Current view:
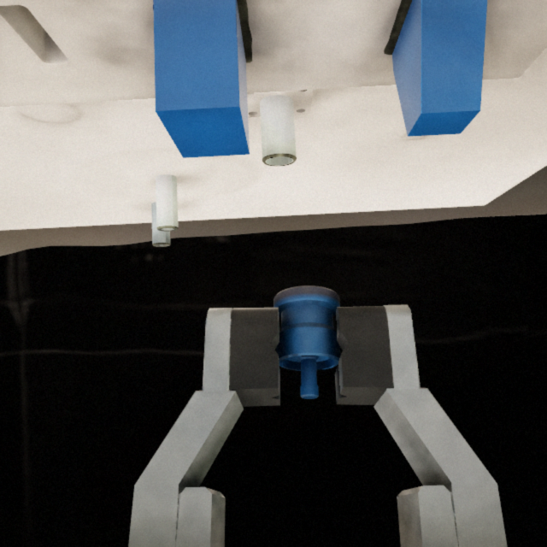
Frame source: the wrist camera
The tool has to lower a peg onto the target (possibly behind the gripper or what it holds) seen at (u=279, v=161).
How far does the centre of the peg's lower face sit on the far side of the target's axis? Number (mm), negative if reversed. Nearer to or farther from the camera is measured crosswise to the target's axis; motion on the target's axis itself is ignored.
-9
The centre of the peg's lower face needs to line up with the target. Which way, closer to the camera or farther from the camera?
Farther
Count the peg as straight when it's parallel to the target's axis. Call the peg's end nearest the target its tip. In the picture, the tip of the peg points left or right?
right
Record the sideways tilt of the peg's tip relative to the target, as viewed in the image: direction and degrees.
Right, 2°
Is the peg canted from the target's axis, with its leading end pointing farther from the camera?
Yes
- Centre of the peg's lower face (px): (306, 297)
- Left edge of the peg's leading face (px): (273, 298)
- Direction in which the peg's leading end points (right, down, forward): [0.00, -0.91, 0.41]
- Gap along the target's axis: 34 mm
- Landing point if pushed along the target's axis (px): (298, 148)
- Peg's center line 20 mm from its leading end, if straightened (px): (311, 389)
